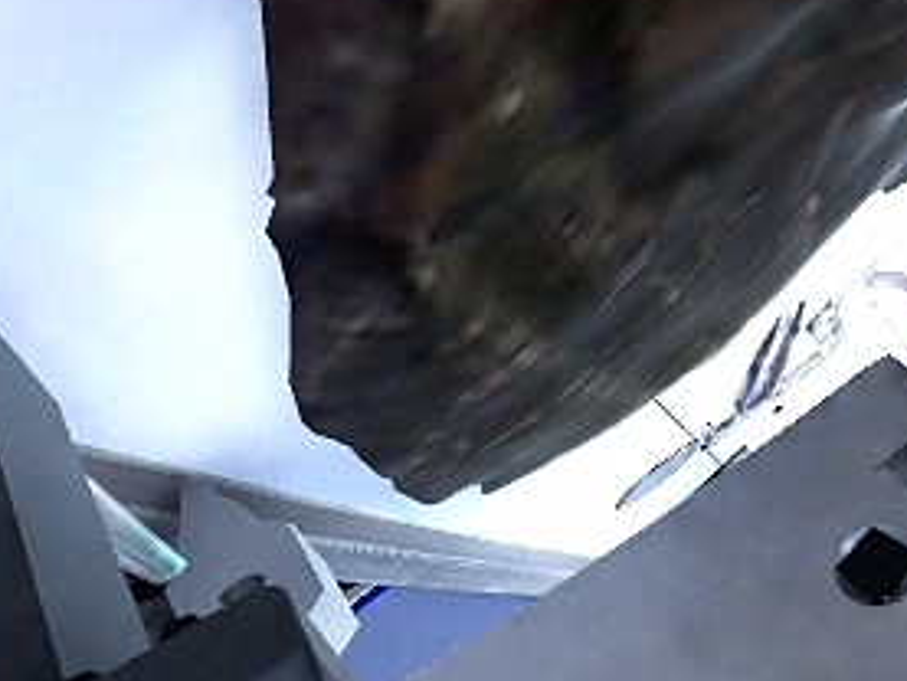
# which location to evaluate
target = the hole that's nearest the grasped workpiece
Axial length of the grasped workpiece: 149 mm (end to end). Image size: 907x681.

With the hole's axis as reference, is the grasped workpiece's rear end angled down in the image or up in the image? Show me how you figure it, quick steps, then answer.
Leading end at [170, 573]
20 mm back along its center line: [128, 545]
If it were straight, that would be at [134, 549]
The difference has a component of 4.7 px up in the image
At about 5.53 px/mm, that's 4.7 / 5.53 = 0.8 mm
Its rear end leans asin(0.8 / 20) = 2° that way, so its leading end points down in the image
=> Up
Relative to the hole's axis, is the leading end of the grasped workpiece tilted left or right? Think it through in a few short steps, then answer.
Leading end at [170, 573]
20 mm back along its center line: [128, 545]
If it were straight, that would be at [134, 549]
The difference has a component of 6.7 px left
At about 5.44 px/mm, that's 6.7 / 5.44 = 1.2 mm
Its rear end leans asin(1.2 / 20) = 3° that way, so its leading end points right
=> Right
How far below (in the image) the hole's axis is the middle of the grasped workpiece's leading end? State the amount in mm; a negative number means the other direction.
+0.9
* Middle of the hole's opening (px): [242, 589]
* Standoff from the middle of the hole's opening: 24.3 mm
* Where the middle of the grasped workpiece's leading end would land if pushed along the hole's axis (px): [206, 597]
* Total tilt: 4°
